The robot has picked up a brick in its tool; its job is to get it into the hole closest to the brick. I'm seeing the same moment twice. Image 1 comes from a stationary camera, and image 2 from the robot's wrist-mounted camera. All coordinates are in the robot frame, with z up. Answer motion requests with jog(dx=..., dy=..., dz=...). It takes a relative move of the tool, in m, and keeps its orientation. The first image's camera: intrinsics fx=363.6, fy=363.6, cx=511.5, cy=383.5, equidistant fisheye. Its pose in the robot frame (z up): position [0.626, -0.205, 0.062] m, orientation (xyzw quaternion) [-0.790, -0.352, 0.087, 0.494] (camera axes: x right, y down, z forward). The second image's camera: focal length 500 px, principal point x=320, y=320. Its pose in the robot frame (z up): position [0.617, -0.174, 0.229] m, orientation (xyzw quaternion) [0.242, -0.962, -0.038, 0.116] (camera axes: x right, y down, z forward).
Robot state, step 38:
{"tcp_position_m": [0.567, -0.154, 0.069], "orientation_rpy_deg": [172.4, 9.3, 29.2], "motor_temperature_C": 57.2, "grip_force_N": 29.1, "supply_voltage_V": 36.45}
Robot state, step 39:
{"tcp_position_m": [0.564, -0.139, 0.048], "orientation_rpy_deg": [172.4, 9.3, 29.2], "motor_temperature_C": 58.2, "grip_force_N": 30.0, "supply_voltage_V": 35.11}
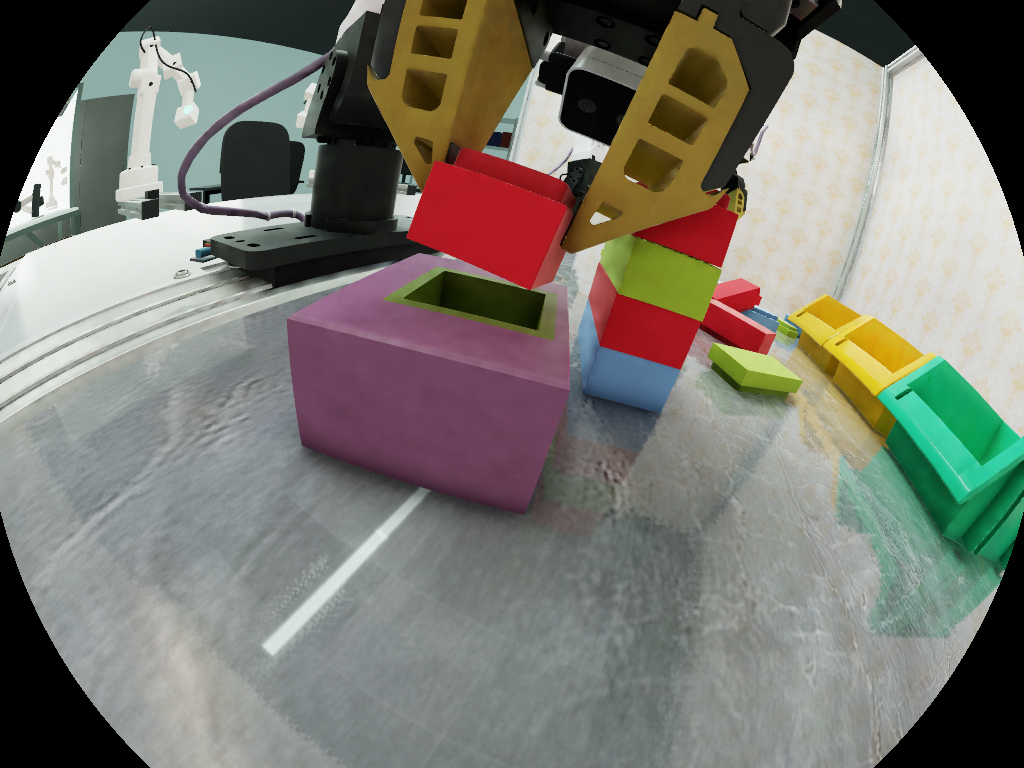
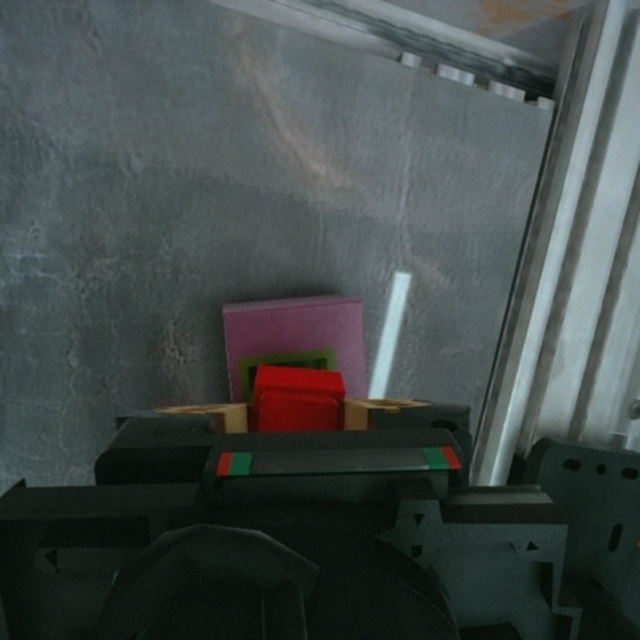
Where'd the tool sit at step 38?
[0.567, -0.154, 0.069]
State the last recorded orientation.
[172.4, 9.3, 29.2]
